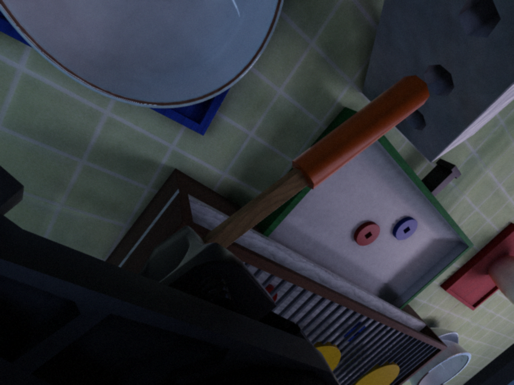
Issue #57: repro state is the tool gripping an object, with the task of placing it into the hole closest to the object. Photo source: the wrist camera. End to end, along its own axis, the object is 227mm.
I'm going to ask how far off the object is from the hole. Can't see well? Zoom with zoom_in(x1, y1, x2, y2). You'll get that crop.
zoom_in(294, 0, 514, 220)
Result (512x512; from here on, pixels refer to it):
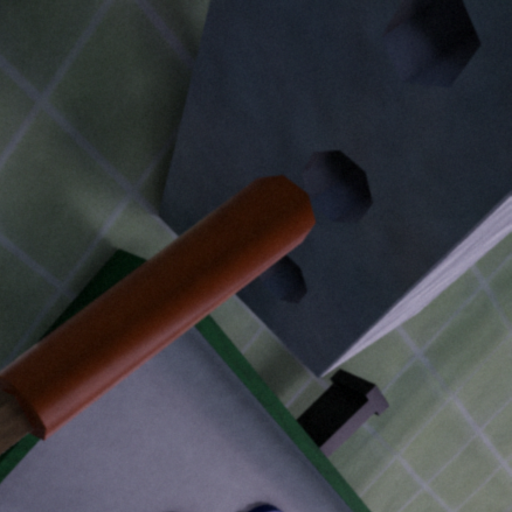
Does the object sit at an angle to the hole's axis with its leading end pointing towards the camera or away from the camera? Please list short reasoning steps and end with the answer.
If it were straight, the object would be seen about 57° from end-on
It's seen about 50° from end-on
Its tail end leans 57 - 50 = 7° towards the camera, so its leading end points away from the camera
=> away
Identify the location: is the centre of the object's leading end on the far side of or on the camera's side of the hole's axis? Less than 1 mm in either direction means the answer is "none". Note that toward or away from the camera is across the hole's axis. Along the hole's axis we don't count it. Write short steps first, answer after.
Leading end at (280, 209), hole at (335, 187)
Gap along the axis ≈ 20.6 mm
Pushed straight in, it lands at (359, 155)
Its miss has a component of 38.1 px towards the camera
Scale that way ≈ 3.38 px/mm
Offset = 38.1 / 3.38 = 11.3 mm
=> camera's side
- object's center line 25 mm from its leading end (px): (195, 274)
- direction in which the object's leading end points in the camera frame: [0.79, -0.60, 0.10]
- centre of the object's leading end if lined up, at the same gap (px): (262, 237)
